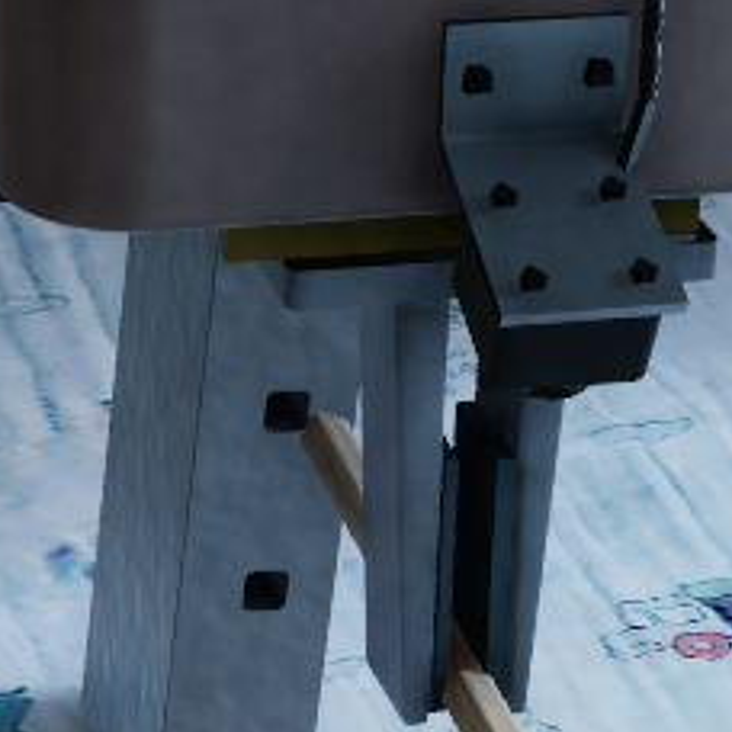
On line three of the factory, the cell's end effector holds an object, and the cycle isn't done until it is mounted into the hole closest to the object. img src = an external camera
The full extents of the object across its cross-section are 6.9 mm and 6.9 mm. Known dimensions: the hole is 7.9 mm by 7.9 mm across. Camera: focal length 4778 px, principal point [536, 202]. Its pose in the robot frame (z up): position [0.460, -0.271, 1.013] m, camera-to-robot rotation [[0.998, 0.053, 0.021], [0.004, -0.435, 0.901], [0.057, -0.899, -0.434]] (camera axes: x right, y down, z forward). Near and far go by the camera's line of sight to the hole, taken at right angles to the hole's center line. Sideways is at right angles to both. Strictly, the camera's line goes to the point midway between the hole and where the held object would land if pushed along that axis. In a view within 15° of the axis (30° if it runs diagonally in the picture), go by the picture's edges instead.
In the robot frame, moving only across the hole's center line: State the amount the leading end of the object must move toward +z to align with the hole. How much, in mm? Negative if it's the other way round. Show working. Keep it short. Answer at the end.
Move to the right ≈ -3.5 mm, along [0.83, 0.29, 0.48]
Move away from the viewer ≈ 0.8 mm, along [0.46, 0.16, -0.88]
z: -3.5 × 0.48 + 0.8 × -0.88 = -2.4 mm
=> -2.4
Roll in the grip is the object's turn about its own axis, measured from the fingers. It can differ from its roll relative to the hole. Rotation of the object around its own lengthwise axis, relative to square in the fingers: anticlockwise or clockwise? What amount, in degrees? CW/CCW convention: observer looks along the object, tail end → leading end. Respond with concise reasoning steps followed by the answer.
Across its leading end, its midline runs from [313, 442] to [327, 410]
Square in the fingers, that would run from [319, 443] to [321, 409]
So it's rolled about 19° clockwise
=> clockwise, 19 deg
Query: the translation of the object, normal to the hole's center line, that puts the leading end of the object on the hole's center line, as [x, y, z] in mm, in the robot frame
[-2.5, -0.9, -2.4]
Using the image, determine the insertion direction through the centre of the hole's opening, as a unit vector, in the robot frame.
[-0.33, 0.95, 0.00]
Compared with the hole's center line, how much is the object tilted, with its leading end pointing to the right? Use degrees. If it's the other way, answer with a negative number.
+1
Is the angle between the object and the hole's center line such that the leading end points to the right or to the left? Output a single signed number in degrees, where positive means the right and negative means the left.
+1
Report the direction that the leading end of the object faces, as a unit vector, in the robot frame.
[-0.30, 0.95, 0.00]
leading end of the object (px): [320, 426]
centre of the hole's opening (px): [287, 411]
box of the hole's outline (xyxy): [262, 389, 312, 433]
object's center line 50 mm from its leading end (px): [403, 574]
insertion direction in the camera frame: [-0.32, -0.43, 0.84]
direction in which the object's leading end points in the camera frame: [-0.30, -0.43, 0.85]
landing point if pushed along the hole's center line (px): [302, 397]
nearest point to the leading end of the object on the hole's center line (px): [304, 440]
